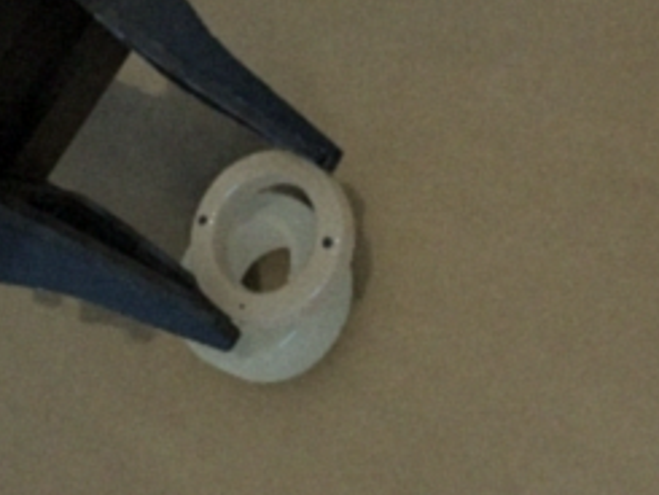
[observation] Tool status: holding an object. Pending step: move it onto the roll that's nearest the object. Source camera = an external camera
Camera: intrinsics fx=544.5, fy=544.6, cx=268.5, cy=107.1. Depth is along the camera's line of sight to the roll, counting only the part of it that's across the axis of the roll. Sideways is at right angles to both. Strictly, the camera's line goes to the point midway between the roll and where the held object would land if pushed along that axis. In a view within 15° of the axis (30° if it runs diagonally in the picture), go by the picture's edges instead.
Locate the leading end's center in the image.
(277, 238)
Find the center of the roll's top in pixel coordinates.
(243, 269)
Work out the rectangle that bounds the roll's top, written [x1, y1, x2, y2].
[171, 190, 323, 363]
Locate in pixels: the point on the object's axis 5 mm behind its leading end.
(267, 233)
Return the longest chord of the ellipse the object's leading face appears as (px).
170 px
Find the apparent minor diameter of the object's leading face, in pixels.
145 px
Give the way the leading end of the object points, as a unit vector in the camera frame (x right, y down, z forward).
[0.46, 0.41, 0.79]
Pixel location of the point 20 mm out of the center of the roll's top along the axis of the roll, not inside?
(196, 235)
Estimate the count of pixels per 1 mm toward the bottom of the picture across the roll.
4.2
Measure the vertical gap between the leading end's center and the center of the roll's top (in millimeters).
5.2 mm
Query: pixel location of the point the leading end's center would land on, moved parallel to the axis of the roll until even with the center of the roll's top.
(287, 247)
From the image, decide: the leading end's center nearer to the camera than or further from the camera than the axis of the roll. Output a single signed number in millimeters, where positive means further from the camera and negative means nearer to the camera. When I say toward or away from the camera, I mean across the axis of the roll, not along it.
-6.7
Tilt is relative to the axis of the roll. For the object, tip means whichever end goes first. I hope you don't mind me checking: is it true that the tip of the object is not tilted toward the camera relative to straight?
Yes
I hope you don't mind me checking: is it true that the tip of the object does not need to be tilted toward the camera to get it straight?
No
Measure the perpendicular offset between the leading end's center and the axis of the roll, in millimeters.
12.5 mm
